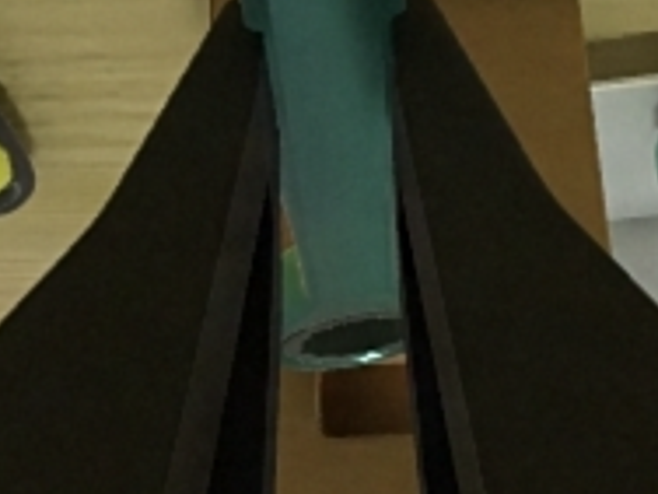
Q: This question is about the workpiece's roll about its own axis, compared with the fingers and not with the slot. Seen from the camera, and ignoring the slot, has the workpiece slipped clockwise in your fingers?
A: No

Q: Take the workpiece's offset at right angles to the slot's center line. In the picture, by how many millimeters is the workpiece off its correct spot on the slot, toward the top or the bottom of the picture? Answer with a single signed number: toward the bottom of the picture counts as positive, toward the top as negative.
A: -4 mm

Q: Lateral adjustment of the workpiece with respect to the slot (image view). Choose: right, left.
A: Right

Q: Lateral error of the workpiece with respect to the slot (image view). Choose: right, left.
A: Left

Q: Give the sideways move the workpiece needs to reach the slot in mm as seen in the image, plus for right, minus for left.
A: +10 mm

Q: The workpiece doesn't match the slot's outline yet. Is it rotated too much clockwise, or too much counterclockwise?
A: It's rotated too much counterclockwise.
